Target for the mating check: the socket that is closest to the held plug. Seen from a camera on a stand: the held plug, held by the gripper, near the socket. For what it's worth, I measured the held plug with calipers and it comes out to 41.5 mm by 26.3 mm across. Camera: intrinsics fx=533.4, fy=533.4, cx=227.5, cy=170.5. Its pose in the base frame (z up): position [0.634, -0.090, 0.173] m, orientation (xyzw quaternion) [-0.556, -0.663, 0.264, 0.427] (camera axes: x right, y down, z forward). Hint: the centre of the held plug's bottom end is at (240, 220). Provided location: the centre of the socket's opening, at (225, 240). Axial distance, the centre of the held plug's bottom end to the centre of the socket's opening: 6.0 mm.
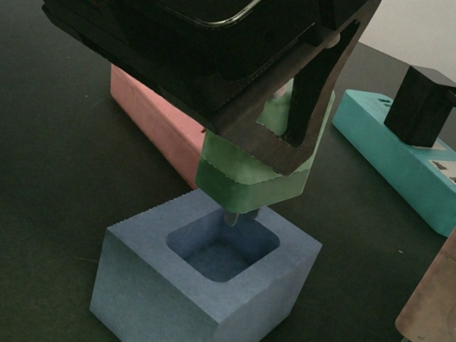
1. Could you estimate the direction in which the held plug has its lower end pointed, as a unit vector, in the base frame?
[0.03, 0.06, -1.00]
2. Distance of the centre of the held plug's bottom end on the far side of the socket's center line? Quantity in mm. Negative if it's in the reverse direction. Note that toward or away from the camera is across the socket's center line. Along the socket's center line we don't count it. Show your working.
Lower end at (240, 220), socket at (225, 240)
Gap along the axis ≈ 6.0 mm
Pushed straight in, it lands at (235, 231)
Its miss has a component of 11.7 px further from the camera
Scale that way ≈ 1.47 px/mm
Offset = 11.7 / 1.47 = 8.0 mm
Answer: 8.0
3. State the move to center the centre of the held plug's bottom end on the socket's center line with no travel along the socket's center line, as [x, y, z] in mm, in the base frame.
[7.2, -4.3, 0.0]
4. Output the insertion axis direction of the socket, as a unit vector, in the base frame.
[0.00, 0.00, -1.00]
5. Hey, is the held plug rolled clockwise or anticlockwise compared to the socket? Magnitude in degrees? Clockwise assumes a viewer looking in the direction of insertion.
clockwise, 10°
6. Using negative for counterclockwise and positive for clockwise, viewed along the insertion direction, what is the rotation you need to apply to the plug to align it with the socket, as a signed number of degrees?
-10°
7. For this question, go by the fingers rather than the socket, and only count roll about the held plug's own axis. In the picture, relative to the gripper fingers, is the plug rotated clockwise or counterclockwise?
It's rotated clockwise.
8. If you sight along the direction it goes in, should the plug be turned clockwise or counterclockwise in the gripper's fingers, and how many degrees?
Counterclockwise, 2 degrees
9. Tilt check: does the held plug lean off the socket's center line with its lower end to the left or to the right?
right
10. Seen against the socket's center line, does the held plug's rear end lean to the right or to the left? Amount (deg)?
left, 3°
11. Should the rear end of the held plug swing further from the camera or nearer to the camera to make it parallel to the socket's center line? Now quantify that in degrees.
nearer, 1°
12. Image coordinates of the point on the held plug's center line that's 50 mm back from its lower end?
(272, 107)
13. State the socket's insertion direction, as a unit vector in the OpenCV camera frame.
[-0.27, 0.82, 0.50]
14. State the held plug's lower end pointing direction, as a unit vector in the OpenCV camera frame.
[-0.22, 0.85, 0.47]
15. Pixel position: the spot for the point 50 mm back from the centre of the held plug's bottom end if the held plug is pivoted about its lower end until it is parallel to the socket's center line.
(279, 111)
